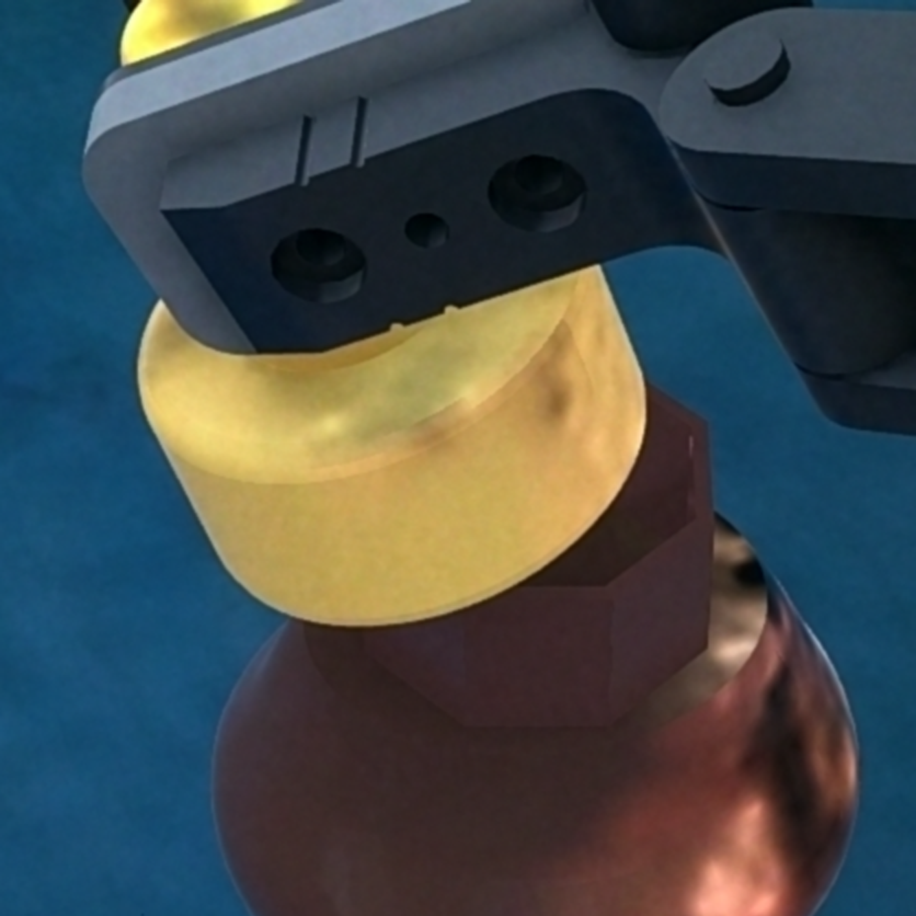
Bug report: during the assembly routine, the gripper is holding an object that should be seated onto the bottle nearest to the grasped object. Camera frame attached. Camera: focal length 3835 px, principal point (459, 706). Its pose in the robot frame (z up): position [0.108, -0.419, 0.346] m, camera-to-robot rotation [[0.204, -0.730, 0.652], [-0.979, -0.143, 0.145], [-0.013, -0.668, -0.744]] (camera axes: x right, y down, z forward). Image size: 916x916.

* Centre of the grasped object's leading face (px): (432, 468)
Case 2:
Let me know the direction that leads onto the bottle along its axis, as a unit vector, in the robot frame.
[0.00, 0.00, -1.00]
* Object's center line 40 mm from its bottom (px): (249, 66)
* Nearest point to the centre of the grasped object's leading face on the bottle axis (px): (538, 420)
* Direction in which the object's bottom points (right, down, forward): [0.32, 0.66, 0.68]
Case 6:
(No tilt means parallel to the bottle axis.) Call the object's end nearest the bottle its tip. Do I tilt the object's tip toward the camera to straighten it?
No.
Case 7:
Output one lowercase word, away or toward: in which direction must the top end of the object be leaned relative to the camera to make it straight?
toward
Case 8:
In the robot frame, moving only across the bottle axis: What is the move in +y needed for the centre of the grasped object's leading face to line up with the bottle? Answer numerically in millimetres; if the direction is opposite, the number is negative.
-7.0
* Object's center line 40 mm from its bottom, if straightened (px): (421, 57)
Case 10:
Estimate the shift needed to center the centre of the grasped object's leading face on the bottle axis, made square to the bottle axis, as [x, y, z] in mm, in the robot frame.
[6.8, -7.0, 0.0]
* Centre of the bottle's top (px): (538, 472)
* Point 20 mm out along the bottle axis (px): (539, 283)
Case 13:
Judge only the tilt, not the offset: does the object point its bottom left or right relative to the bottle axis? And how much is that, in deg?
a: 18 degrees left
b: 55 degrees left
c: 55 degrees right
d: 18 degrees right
d
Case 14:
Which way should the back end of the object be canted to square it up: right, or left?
It should be canted right.
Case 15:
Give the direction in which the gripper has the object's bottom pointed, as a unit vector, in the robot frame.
[0.02, -0.31, -0.95]
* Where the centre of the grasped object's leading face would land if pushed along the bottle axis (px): (433, 520)
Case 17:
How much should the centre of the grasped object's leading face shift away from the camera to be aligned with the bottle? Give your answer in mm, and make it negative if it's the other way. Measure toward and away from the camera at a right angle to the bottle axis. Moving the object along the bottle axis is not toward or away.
5.2
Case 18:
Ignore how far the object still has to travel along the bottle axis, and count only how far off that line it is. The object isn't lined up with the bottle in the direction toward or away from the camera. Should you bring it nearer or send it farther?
Farther
